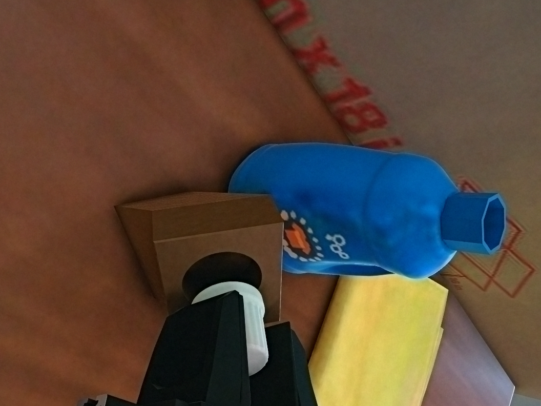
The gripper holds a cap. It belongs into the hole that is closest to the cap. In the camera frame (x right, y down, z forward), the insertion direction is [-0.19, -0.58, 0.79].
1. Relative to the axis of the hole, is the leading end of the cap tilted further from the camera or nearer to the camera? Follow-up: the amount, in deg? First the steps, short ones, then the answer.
Leading end at (226, 303)
10 mm back along its center line: (230, 327)
If it were straight, that would be at (231, 326)
The difference has a component of 1.4 px further from the camera
At about 1.87 px/mm, that's 1.4 / 1.87 = 0.7 mm
Its tail end leans asin(0.7 / 10) = 4° that way, so its leading end points nearer to the camera
=> Nearer, 4°
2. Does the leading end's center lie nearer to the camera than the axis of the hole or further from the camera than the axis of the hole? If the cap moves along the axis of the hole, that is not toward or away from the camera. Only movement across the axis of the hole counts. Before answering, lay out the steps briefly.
Leading end at (226, 303), hole at (222, 282)
Gap along the axis ≈ 4.6 mm
Pushed straight in, it lands at (224, 294)
Its miss has a component of 11.9 px further from the camera
Scale that way ≈ 1.91 px/mm
Offset = 11.9 / 1.91 = 6.2 mm
=> Further
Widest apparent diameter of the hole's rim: 81 px
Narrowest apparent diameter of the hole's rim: 57 px
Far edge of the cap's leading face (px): (230, 324)
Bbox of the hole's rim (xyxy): [182, 251, 261, 310]
